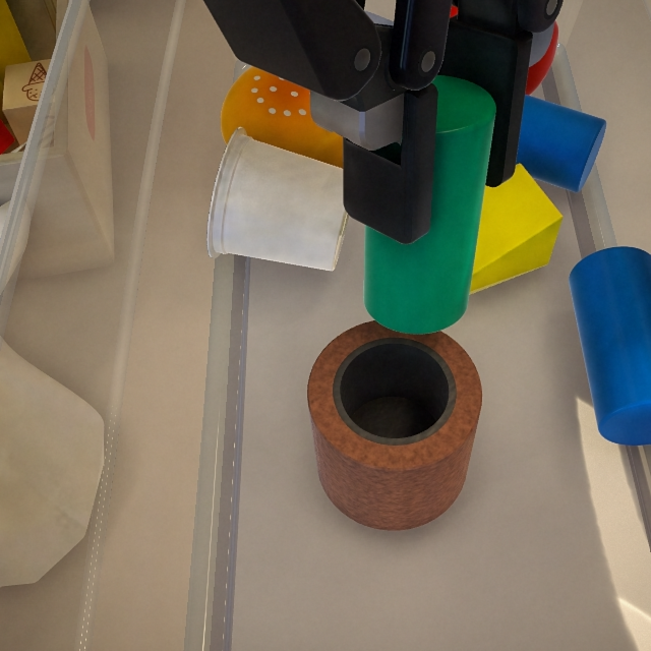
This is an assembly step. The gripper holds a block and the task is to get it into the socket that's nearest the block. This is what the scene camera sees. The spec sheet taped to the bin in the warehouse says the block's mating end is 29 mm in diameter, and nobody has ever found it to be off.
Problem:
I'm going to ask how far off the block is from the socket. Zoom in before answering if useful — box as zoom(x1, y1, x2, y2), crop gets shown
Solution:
zoom(260, 170, 570, 480)
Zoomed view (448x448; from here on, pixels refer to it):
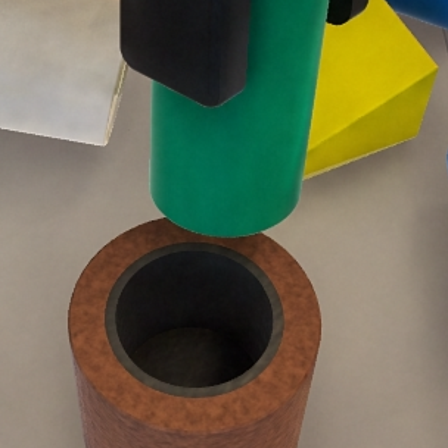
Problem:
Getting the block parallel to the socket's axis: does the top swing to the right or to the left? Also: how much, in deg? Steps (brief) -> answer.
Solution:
Bottom at (224, 189)
10 mm back along its center line: (227, 148)
If it were straight, that would be at (226, 157)
The difference has a component of 0.5 px to the right
At about 5.47 px/mm, that's 0.5 / 5.47 = 0.1 mm
Its top leans asin(0.1 / 10) = 1° that way, so its bottom points to the left
Answer: Left, 1°
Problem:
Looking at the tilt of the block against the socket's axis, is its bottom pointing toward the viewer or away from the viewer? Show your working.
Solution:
If it were straight, the block would be seen about 36° from end-on
It's seen about 50° from end-on
Its top leans 50 - 36 = 14° away from the viewer, so its bottom points toward the viewer
Answer: Toward
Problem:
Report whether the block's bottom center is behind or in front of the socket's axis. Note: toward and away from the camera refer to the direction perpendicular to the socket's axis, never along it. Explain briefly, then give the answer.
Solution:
Bottom at (224, 189), socket at (193, 316)
Gap along the axis ≈ 16.6 mm
Pushed straight in, it lands at (221, 237)
Its miss has a component of 80.1 px away from the viewer
Scale that way ≈ 4.29 px/mm
Offset = 80.1 / 4.29 = 18.7 mm
Answer: Behind
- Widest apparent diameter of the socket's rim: 158 px
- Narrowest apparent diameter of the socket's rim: 136 px
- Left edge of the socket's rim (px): (114, 311)
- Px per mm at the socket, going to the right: 5.2
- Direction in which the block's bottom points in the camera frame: [0.02, 0.75, 0.66]
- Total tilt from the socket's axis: 14°
